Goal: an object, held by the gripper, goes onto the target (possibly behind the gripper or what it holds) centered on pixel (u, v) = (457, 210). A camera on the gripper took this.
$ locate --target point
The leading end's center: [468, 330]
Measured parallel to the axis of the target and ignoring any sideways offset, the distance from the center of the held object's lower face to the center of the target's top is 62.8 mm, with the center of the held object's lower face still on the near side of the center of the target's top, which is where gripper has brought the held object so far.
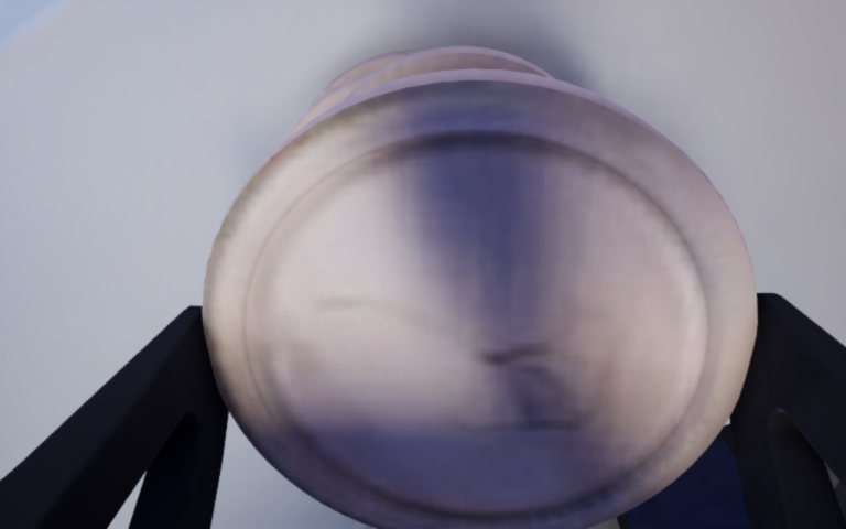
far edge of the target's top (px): [471, 331]
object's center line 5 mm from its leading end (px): [468, 348]
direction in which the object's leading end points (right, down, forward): [0.07, -0.44, 0.90]
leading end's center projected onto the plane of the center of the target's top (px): [452, 183]
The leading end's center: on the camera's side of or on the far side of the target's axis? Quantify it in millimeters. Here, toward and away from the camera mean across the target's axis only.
8 mm to the camera's side
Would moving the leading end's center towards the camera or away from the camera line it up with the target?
away
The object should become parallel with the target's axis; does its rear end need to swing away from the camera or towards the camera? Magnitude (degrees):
4° away
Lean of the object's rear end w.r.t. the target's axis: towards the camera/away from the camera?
towards
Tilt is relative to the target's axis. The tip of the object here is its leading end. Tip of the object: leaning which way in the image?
Right
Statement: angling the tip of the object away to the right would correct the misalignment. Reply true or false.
false
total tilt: 5°
